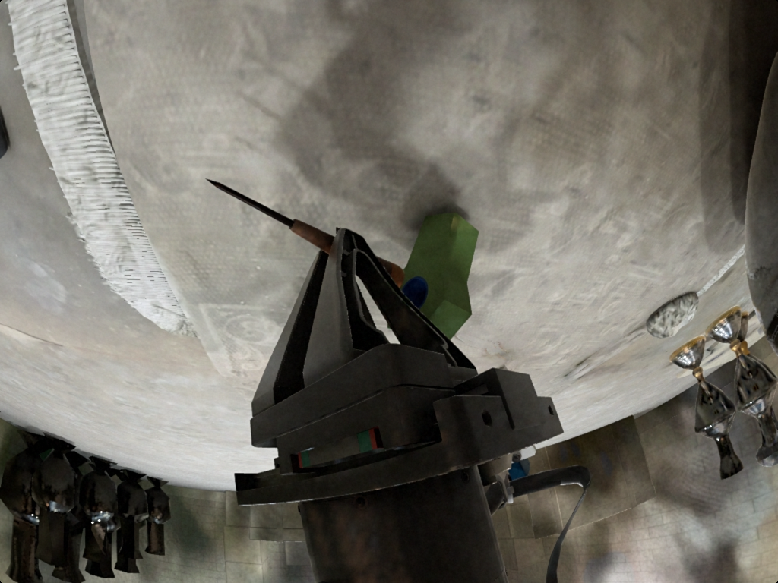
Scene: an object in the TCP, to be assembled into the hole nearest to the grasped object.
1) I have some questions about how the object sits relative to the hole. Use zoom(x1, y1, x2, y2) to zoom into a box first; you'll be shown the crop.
zoom(360, 240, 460, 340)
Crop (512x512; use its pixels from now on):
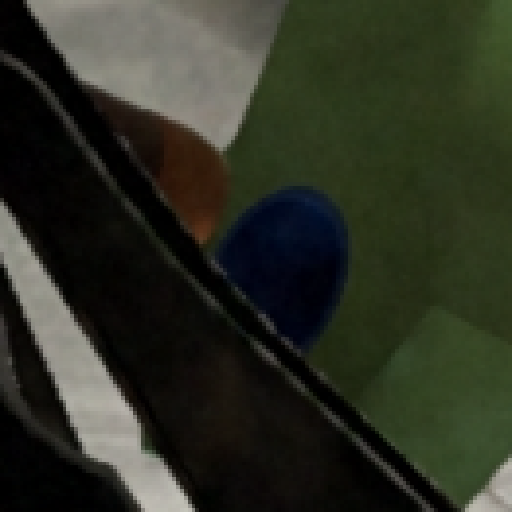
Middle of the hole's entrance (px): x=270, y=283
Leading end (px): x=193, y=209
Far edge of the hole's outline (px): x=220, y=257
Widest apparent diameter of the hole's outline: 183 px
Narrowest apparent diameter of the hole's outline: 117 px
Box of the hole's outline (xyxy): [206, 198, 339, 370]
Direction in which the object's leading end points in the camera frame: [0.69, 0.35, 0.63]
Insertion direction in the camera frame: [0.73, 0.35, 0.58]
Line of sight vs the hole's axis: 50 degrees
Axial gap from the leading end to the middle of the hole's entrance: 10 mm
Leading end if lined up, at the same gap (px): x=198, y=248
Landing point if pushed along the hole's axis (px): x=263, y=244
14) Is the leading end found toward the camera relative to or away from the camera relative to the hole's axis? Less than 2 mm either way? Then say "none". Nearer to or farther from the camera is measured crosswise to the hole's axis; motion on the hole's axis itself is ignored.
Away
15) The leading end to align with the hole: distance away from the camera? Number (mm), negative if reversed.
-4
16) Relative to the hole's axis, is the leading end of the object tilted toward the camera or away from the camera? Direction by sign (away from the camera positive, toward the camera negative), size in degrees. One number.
3
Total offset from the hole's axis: 5 mm
